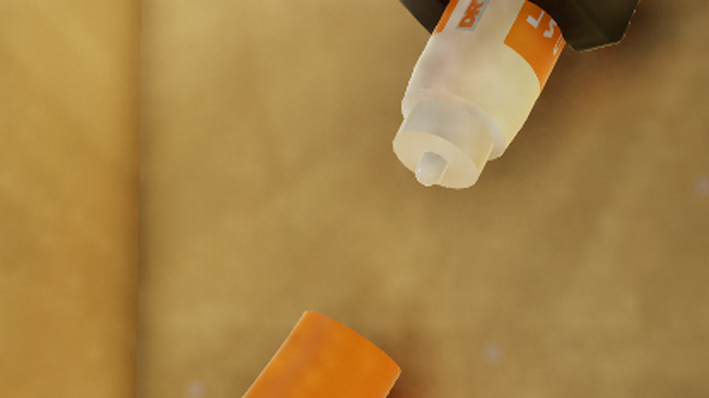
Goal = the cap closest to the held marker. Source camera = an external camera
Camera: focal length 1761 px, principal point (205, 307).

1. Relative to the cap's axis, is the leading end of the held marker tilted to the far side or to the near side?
near side

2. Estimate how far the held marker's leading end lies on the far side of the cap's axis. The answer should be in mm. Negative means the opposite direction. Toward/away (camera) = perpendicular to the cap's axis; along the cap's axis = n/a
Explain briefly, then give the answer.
Leading end at (423, 182), cap at (352, 342)
Gap along the axis ≈ 23.1 mm
Pushed straight in, it lands at (332, 322)
Its miss has a component of 5.7 px to the near side
Scale that way ≈ 1.34 px/mm
Offset = 5.7 / 1.34 = 4.3 mm
Answer: -4.3

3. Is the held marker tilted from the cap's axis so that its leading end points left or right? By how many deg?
right, 5°
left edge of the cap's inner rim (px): (309, 314)
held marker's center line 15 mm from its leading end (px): (468, 97)
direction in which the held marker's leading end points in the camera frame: [-0.46, 0.81, -0.36]
